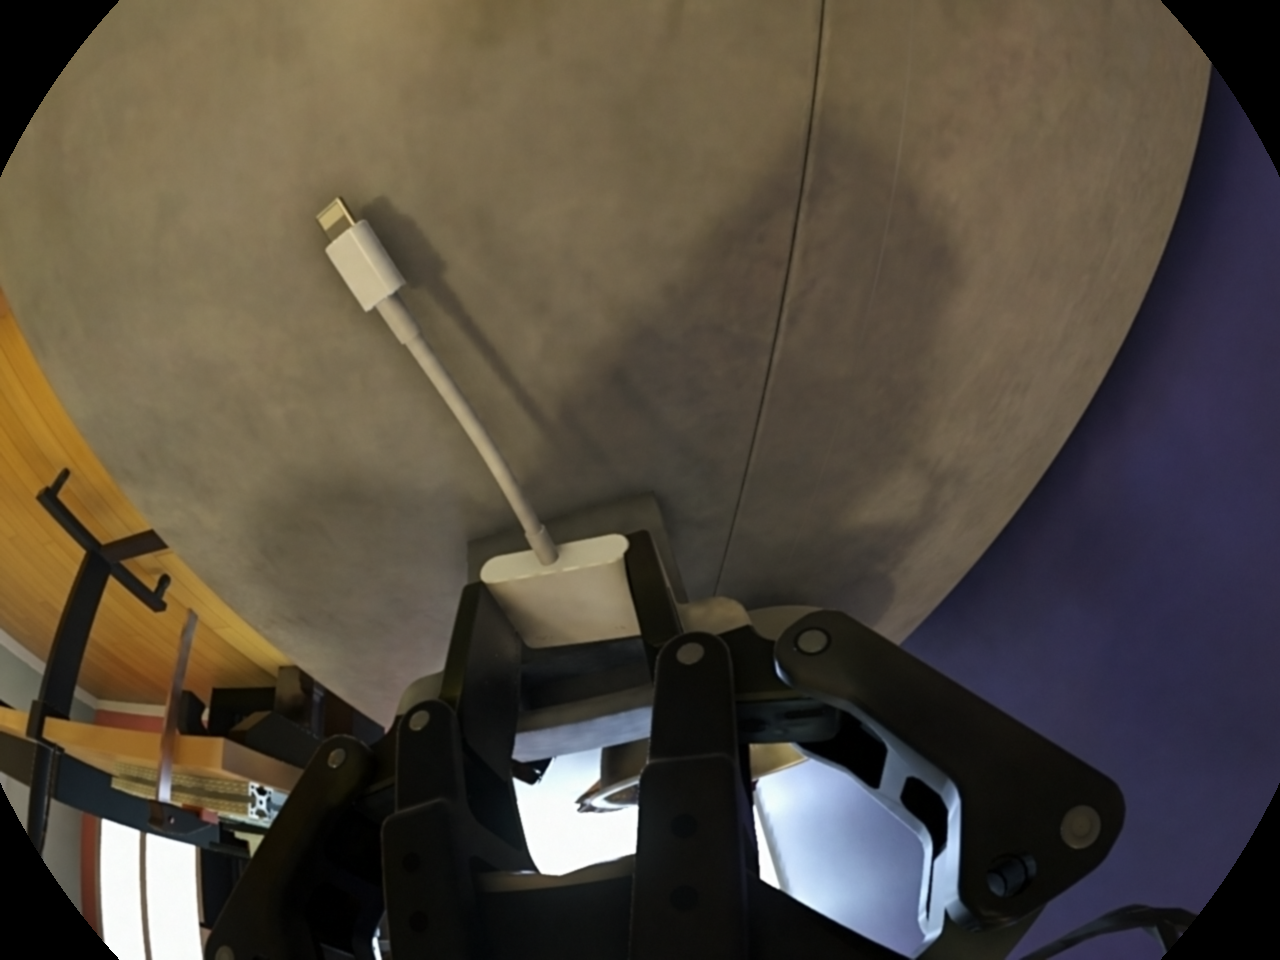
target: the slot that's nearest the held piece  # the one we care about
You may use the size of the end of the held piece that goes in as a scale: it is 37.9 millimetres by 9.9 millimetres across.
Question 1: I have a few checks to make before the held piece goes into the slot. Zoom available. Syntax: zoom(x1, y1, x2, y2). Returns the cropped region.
zoom(80, 100, 820, 840)
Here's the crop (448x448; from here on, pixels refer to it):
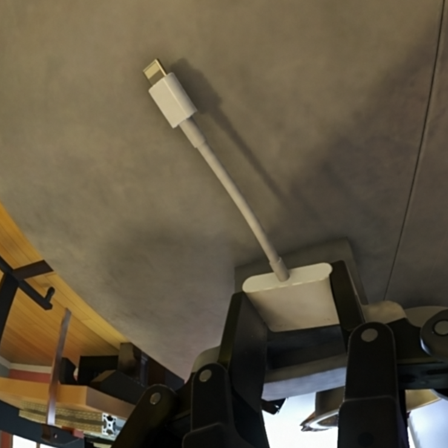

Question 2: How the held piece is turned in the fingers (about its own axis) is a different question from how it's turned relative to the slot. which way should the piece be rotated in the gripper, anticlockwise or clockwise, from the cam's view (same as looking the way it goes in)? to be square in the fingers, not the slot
anticlockwise

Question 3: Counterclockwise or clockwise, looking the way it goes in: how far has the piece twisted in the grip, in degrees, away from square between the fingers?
clockwise, 11 degrees

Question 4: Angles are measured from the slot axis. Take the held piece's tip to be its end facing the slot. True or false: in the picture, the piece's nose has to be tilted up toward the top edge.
True

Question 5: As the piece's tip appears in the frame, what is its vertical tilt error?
Tip tilted down

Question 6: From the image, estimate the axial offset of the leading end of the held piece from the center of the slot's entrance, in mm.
4.9 mm

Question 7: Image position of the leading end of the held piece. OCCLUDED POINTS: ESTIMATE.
[308, 321]

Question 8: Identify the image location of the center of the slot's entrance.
[302, 348]

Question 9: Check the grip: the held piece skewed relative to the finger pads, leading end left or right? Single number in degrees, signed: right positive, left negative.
1

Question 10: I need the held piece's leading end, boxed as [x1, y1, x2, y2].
[270, 308, 350, 333]

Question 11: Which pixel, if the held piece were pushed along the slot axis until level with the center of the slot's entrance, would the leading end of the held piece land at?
[311, 325]

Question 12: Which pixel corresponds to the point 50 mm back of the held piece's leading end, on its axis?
[257, 232]

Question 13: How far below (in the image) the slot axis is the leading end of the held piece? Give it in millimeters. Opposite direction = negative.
-11.1

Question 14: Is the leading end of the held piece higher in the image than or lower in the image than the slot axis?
higher

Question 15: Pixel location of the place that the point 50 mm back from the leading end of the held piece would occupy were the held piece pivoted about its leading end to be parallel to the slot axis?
[268, 254]

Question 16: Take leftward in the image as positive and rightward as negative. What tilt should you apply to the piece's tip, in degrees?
7°

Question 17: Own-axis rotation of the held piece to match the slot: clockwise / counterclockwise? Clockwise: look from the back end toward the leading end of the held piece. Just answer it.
counterclockwise
